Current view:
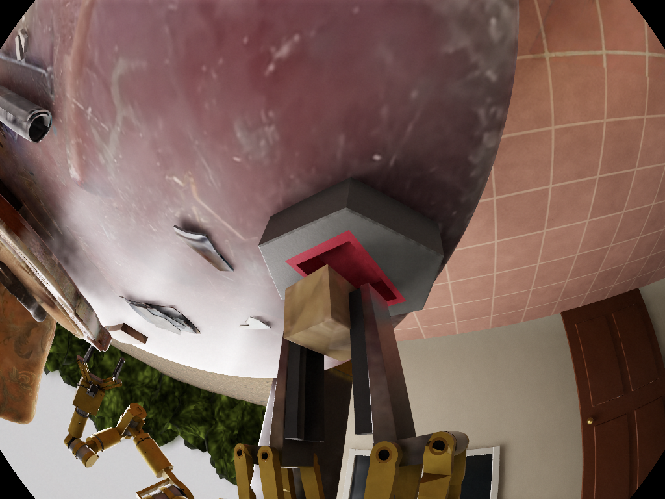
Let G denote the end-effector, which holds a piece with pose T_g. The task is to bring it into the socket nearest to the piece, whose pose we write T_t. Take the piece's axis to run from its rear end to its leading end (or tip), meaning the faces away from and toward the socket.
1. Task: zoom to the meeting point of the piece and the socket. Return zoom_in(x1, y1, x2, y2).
zoom_in(200, 210, 400, 410)
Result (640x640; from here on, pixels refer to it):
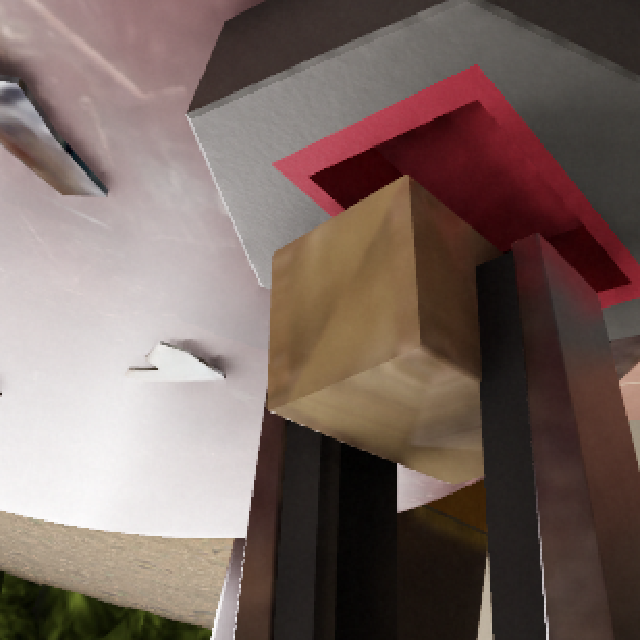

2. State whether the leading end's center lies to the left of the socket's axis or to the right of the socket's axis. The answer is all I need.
left

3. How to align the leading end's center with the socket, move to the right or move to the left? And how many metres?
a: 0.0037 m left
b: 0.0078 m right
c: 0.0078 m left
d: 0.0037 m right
b

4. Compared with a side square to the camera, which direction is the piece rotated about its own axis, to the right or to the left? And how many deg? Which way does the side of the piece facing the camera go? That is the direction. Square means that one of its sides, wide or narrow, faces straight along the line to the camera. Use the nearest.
32° left

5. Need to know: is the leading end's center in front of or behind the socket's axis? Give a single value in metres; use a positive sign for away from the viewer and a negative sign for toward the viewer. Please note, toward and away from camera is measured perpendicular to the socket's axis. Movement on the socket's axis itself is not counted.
0.0049

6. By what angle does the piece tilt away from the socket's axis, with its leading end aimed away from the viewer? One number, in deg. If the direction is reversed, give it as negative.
1

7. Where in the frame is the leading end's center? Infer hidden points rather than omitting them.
(427, 279)

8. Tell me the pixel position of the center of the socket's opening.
(478, 233)

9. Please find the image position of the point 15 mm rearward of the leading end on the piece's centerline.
(433, 356)

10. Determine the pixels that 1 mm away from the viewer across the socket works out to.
3.2

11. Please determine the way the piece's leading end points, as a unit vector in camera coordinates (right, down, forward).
[-0.06, -0.75, 0.66]

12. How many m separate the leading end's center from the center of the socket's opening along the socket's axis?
0.0078 m

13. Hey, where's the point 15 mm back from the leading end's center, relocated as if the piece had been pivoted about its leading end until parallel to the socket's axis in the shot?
(414, 356)

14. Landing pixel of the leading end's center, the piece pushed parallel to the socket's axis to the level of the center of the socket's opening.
(433, 242)
